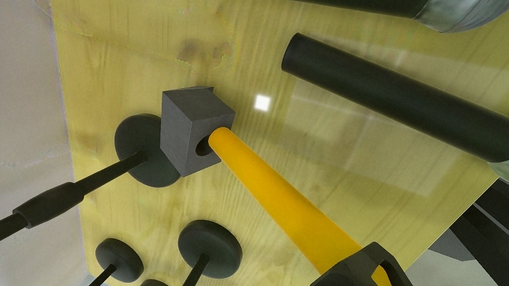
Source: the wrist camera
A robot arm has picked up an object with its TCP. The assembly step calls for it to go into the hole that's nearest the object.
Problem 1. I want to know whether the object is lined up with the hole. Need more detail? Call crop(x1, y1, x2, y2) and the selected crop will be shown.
crop(170, 90, 300, 220)
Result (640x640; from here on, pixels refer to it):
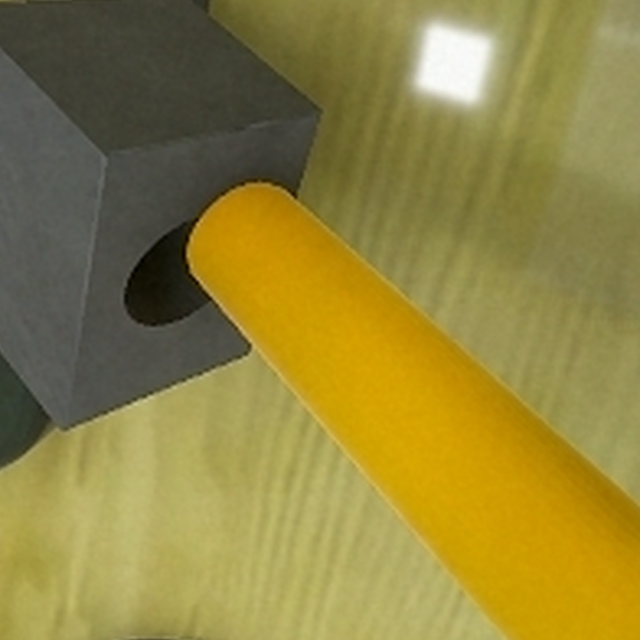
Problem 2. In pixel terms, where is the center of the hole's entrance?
(186, 271)
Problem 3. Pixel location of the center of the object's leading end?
(234, 227)
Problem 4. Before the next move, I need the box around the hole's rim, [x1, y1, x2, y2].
[124, 214, 244, 326]
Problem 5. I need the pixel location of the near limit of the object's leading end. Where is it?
(210, 200)
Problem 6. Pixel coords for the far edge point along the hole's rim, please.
(214, 297)
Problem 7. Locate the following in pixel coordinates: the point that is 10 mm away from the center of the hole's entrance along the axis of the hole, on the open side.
(216, 303)
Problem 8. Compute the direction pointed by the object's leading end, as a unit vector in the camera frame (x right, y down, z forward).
[-0.67, -0.61, 0.43]
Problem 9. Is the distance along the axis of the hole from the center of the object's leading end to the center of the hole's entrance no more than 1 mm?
Yes
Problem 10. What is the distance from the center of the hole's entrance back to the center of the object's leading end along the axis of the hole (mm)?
0.8 mm
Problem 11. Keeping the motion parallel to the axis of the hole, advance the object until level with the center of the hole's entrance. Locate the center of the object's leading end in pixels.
(232, 225)
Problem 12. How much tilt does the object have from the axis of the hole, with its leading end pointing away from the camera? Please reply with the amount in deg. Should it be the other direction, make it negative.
1
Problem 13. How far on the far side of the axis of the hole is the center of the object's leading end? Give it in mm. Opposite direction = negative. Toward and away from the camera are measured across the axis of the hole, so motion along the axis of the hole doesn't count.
-0.8
